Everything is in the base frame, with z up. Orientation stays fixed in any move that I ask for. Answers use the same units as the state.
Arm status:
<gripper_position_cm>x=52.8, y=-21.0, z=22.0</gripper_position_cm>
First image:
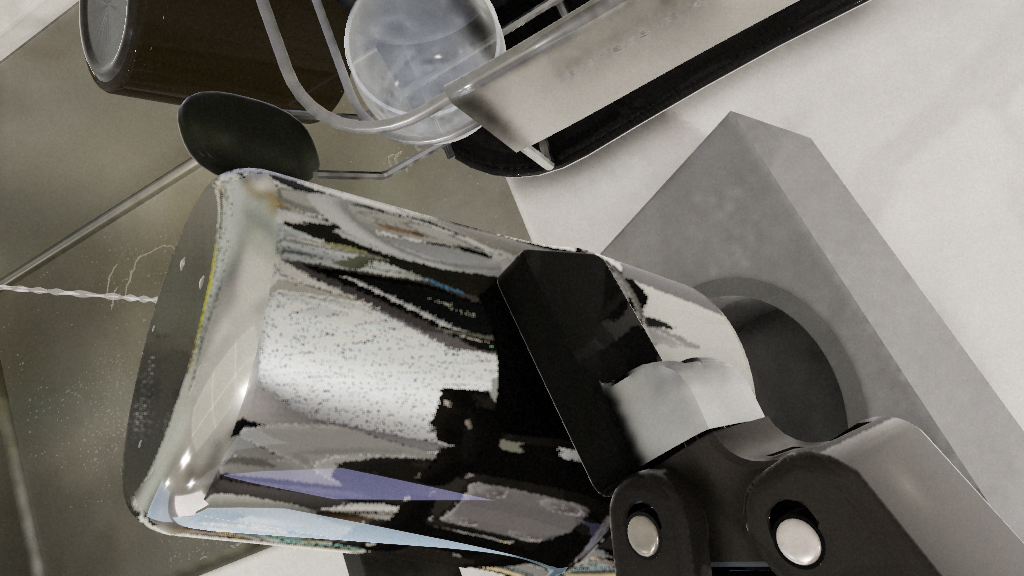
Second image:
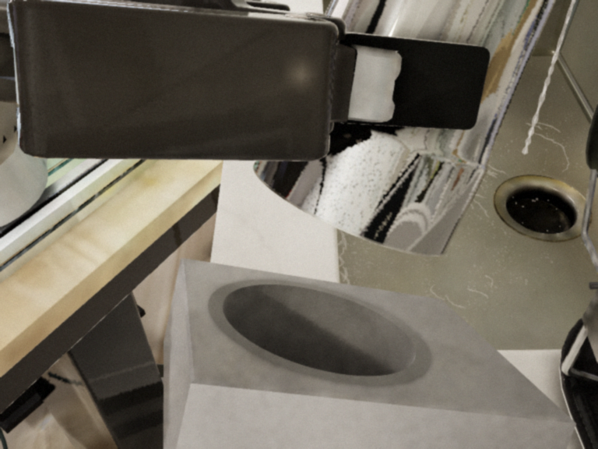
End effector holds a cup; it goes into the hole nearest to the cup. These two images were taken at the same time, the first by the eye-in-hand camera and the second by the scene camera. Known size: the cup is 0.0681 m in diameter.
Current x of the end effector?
52.8
